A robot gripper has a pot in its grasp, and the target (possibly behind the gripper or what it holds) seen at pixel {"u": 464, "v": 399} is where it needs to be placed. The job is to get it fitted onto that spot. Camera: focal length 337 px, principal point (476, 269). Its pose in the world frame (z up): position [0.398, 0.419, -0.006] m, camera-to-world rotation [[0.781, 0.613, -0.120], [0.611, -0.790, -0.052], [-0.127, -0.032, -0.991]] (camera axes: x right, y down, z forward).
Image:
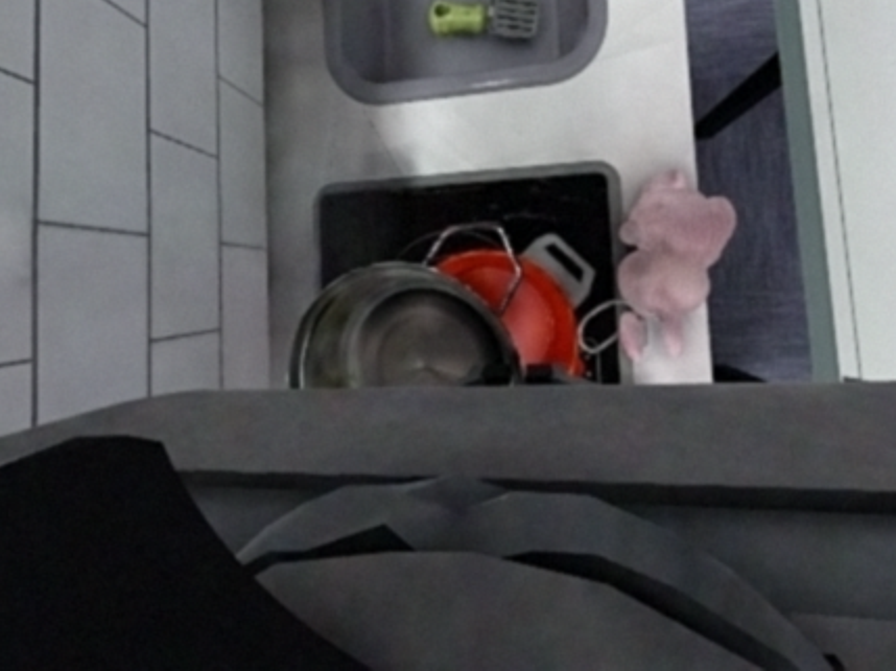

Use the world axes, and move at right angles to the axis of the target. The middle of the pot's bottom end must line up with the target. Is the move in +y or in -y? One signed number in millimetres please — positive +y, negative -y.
-17.7
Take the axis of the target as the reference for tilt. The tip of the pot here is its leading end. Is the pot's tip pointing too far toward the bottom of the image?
No
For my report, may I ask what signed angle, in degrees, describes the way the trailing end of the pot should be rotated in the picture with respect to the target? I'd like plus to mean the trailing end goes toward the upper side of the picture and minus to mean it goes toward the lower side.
+5°
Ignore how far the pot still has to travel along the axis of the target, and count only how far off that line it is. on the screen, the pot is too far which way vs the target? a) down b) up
b
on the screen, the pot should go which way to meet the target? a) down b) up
a
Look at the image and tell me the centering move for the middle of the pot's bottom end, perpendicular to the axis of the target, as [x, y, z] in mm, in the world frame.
[27.9, -17.7, 0.0]
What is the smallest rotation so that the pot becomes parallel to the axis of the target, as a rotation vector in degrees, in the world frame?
[-7, 1, 0]
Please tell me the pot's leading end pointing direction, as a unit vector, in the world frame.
[0.02, 0.13, -0.99]
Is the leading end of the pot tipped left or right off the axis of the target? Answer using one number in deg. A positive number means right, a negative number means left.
+6
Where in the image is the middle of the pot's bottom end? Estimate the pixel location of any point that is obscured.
(425, 365)
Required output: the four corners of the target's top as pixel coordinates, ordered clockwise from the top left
(318, 194), (608, 170), (636, 641), (329, 615)
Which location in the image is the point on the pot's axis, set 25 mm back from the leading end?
(402, 386)
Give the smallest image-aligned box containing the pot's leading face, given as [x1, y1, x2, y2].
[349, 280, 510, 449]
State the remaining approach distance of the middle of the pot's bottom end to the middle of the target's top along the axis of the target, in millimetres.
Hard to tell at this size: roughly 41 to 63 mm. A closer look would help.
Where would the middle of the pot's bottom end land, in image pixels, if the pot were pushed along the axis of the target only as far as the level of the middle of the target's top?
(446, 346)
